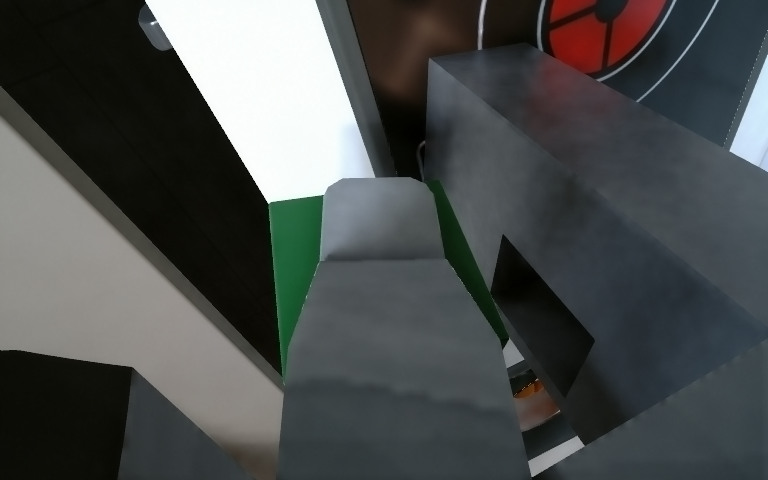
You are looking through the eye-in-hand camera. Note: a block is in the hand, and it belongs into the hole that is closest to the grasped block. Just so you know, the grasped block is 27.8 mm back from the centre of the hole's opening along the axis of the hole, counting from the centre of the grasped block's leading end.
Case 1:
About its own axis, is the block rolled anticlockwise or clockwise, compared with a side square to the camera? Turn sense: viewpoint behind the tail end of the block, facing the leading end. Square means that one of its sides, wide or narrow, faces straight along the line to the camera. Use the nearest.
Anticlockwise
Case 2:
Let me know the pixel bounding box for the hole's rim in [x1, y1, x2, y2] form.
[489, 233, 595, 398]
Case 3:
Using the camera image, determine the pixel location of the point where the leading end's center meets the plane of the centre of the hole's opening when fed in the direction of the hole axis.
[568, 251]
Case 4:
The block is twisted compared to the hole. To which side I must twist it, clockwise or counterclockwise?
Counterclockwise
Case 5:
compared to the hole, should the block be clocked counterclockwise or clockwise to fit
counterclockwise
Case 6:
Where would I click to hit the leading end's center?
[459, 284]
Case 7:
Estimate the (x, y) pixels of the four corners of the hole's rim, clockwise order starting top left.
[502, 233], [595, 340], [565, 398], [489, 294]
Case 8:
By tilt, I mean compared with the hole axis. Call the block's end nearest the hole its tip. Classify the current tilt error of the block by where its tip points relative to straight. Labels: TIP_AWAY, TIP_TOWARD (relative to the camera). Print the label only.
TIP_TOWARD
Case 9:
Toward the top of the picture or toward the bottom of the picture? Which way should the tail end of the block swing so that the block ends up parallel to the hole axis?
Down
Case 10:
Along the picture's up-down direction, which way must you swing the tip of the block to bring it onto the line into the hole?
Upward
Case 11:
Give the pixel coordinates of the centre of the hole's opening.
[532, 312]
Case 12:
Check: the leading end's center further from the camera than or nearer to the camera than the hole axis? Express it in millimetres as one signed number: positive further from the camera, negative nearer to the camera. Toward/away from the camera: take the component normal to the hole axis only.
-25.3
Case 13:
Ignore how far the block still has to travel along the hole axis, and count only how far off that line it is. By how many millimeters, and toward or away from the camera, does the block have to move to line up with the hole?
25.3 mm away from the camera.
